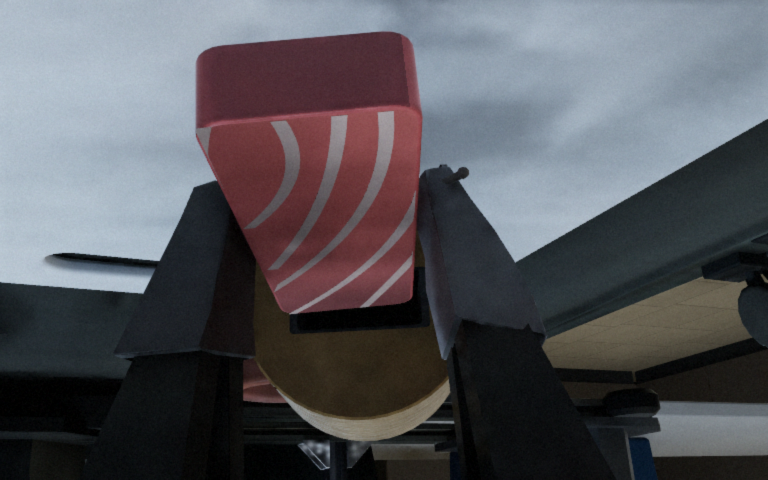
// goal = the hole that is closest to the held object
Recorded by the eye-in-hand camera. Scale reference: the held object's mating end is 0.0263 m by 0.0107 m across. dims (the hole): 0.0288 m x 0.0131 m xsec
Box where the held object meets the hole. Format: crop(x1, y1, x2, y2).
crop(130, 30, 560, 460)
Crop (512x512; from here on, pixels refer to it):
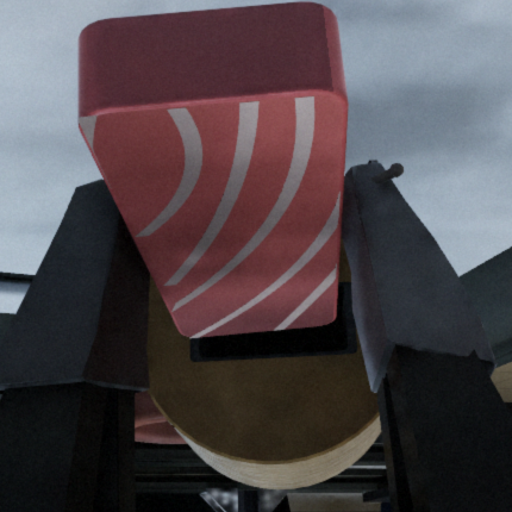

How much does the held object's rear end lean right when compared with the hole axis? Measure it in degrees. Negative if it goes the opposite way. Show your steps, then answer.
Leading end at x=257, y=303
50 mm back along its center line: x=230, y=171
If it were straight, that would be at x=229, y=178
The difference has a component of 2.3 px right
At about 8.3 px/mm, that's 2.3 / 8.3 = 0.3 mm
Its rear end leans asin(0.3 / 50) = 0° that way
Answer: 0

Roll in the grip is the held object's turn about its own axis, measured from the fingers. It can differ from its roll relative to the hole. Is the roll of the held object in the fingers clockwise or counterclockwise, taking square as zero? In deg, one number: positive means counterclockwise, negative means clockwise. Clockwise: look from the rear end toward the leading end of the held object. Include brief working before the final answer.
Across its leading end, its midline runs from x=185, y=310 to x=328, y=296
Square in the fingers, that would run from x=185, y=307 to x=328, y=299
So it's rolled about 2° counterclockwise
Answer: +2

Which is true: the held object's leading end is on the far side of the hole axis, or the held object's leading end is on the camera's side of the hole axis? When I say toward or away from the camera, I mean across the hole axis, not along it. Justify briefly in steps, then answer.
Leading end at x=257, y=303, hole at x=272, y=321
Gap along the axis ≈ 21.6 mm
Pushed straight in, it lands at x=264, y=337
Its miss has a component of 13.8 px towards the camera
Scale that way ≈ 4.95 px/mm
Offset = 13.8 / 4.95 = 2.8 mm
Answer: Camera's side

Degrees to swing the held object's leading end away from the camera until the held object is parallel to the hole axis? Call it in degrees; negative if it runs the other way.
+1

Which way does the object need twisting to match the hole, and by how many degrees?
Clockwise, 3°

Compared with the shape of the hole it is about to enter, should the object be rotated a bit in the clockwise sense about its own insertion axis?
Yes

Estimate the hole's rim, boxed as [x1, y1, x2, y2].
[198, 285, 348, 357]

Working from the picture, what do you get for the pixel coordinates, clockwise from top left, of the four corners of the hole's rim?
x=198, y=293, x=343, y=285, x=348, y=350, x=199, y=357

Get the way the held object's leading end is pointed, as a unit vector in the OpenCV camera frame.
[0.02, 0.37, 0.93]
